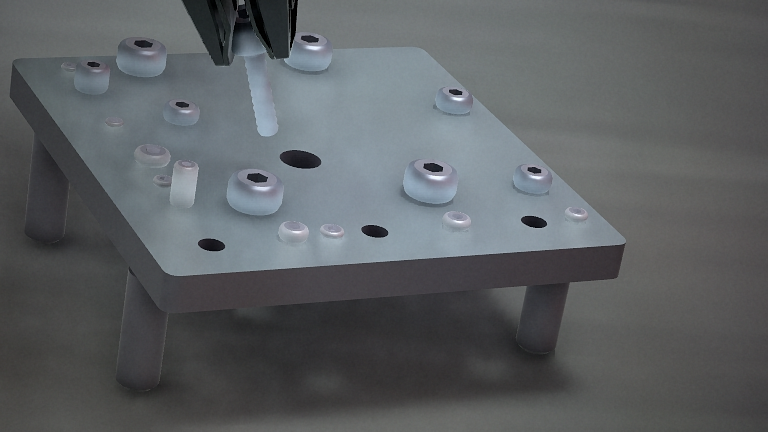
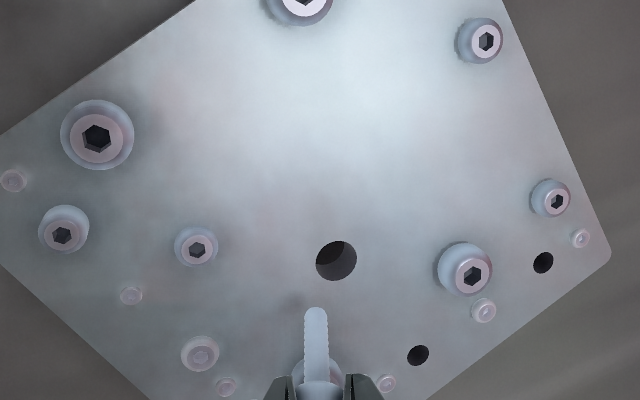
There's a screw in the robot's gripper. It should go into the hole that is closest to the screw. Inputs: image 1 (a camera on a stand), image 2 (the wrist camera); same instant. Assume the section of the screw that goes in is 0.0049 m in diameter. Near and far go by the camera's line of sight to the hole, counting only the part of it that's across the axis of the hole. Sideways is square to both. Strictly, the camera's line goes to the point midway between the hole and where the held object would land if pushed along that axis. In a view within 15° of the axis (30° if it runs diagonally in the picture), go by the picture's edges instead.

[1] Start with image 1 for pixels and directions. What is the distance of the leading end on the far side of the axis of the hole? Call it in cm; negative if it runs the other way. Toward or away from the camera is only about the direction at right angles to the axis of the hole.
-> -0.67
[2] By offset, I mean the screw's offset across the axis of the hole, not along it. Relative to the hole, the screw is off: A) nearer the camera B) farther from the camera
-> A
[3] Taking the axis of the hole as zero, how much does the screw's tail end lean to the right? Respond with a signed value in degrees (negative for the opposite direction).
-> -16
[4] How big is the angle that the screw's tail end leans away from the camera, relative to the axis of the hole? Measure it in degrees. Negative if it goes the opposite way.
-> -9
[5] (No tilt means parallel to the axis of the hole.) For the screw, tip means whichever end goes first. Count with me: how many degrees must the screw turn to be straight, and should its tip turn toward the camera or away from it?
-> 9 degrees, toward the camera.
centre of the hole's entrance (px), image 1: (300, 159)
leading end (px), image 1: (268, 131)
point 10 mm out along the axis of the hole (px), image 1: (306, 120)
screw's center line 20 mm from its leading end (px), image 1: (254, 57)
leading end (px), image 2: (315, 314)
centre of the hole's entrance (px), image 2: (336, 261)
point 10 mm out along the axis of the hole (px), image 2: (350, 280)
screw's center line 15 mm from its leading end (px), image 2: (316, 367)
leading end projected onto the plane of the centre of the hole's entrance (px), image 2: (305, 295)
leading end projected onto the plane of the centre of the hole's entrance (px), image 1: (263, 166)
